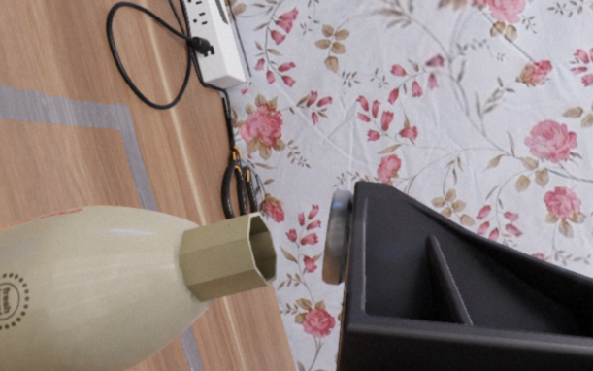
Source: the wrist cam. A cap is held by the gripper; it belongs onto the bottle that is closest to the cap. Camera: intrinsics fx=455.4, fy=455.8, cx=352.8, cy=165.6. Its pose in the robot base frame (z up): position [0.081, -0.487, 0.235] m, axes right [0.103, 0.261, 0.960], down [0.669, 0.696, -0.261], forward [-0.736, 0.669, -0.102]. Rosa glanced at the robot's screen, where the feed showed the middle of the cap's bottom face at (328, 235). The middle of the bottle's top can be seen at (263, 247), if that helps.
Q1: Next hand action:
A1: Tilt the cap's tail end 22° up in the image and 8° closer to the camera, pivoting on its leading end. Shift the cap 1.6 mm up in the image. Then slide it straight on.

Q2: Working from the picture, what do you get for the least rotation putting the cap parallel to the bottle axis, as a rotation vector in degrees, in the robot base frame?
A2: [20, -12, 0]

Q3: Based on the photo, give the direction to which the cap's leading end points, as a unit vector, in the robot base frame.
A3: [-0.20, -0.33, -0.92]

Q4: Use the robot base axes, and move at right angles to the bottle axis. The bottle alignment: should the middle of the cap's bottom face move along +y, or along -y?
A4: -y

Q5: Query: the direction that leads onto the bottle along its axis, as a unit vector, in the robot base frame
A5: [0.00, 0.00, -1.00]

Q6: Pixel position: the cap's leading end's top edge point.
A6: (334, 189)

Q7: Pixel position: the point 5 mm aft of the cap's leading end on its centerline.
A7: (342, 237)

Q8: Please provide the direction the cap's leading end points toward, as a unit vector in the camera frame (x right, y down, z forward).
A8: [-0.99, -0.12, 0.02]

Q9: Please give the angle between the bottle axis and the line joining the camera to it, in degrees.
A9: 71

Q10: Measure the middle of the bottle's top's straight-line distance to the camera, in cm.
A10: 17.1 cm

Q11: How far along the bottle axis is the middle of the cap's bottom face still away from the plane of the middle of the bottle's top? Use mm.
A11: 24.4 mm

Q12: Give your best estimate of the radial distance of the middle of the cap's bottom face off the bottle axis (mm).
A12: 1.6

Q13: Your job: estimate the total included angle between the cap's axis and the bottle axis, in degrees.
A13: 23
